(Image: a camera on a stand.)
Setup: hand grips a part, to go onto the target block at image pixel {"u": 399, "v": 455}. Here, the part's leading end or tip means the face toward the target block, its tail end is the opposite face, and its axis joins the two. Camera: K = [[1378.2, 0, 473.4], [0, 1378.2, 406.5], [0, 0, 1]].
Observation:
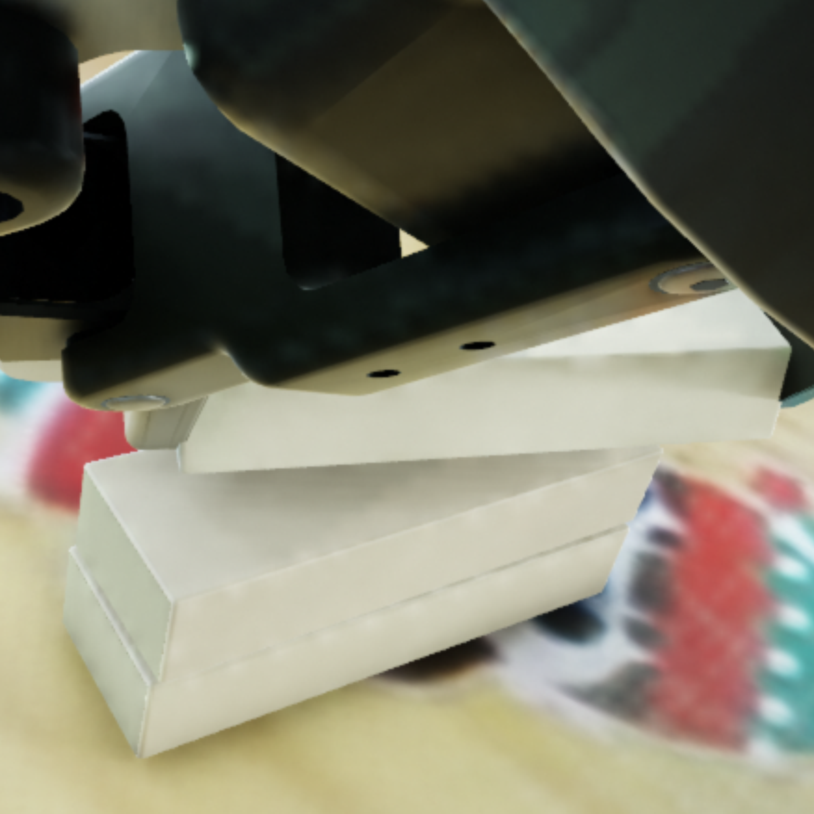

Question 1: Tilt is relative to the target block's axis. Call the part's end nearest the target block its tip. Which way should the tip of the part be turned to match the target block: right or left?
Left
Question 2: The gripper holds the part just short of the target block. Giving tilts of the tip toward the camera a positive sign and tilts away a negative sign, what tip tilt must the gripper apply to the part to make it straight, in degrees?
-3°
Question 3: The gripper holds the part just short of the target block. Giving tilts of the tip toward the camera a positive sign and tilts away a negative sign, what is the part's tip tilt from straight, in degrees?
+3°
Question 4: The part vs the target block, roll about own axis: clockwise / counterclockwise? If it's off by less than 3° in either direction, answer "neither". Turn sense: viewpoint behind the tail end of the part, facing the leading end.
clockwise
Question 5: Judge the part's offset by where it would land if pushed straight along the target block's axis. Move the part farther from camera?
No
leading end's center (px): [468, 400]
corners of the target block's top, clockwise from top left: [78, 460], [562, 346], [669, 450], [172, 607]
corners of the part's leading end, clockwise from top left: [162, 360], [698, 339], [773, 440], [179, 476]
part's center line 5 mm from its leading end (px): [473, 367]
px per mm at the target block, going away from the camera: 5.0
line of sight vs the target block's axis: 50°
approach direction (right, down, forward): [-0.25, 0.76, 0.60]
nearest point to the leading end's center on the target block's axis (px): [412, 411]
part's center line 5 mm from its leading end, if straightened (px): [478, 370]
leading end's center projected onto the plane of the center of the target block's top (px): [454, 443]
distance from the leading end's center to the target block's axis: 9 mm
